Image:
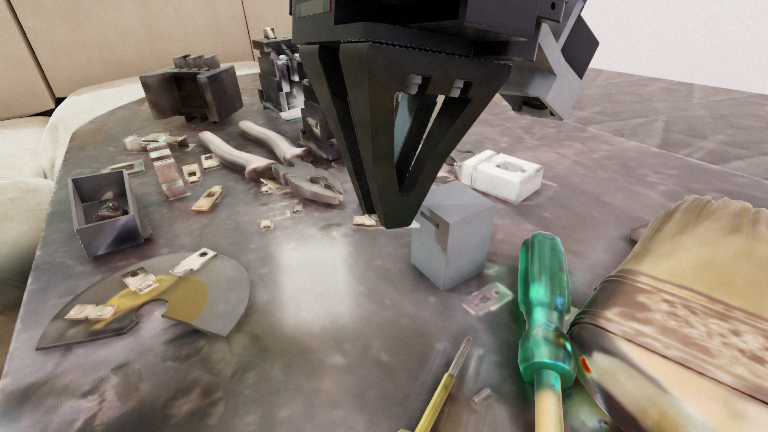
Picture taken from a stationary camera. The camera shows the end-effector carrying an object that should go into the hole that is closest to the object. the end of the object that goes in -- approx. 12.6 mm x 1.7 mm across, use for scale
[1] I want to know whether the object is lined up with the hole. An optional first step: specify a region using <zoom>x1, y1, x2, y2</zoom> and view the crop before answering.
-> <zoom>370, 170, 470, 270</zoom>
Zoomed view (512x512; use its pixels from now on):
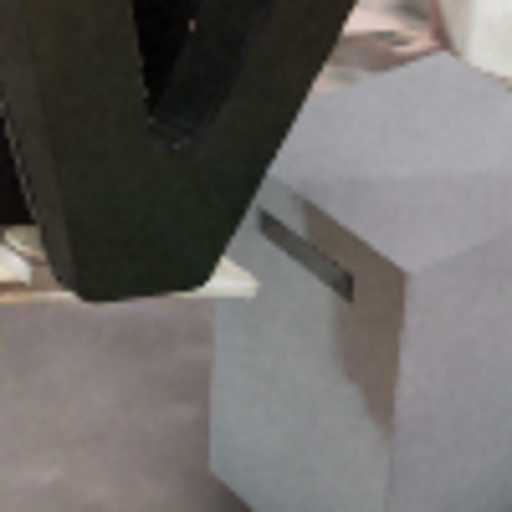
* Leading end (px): x=220, y=264
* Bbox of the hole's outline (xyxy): [259, 207, 347, 298]
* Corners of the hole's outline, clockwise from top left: x=260, y=207, x=347, y=273, x=345, y=298, x=259, y=231
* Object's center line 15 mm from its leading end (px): x=95, y=258
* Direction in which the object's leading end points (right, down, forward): [0.81, 0.05, 0.58]
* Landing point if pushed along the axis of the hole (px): x=297, y=232
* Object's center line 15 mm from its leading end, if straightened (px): x=91, y=316

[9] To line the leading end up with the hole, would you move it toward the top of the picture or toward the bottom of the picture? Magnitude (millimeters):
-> 2.0 mm down

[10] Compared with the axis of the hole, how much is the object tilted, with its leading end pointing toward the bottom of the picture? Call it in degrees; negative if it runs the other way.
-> 19

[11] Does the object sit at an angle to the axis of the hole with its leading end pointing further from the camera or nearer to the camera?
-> Further

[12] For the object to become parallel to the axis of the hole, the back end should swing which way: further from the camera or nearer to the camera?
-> Further

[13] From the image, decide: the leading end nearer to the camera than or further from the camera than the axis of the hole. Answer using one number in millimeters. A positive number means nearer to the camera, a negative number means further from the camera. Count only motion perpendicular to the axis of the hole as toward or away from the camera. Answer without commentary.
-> 0.6

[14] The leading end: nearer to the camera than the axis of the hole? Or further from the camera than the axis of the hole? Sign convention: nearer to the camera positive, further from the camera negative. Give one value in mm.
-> 0.6

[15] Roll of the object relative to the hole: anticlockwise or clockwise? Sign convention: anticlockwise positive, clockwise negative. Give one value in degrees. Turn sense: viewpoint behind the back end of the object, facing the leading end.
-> 7
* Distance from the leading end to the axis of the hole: 2.1 mm
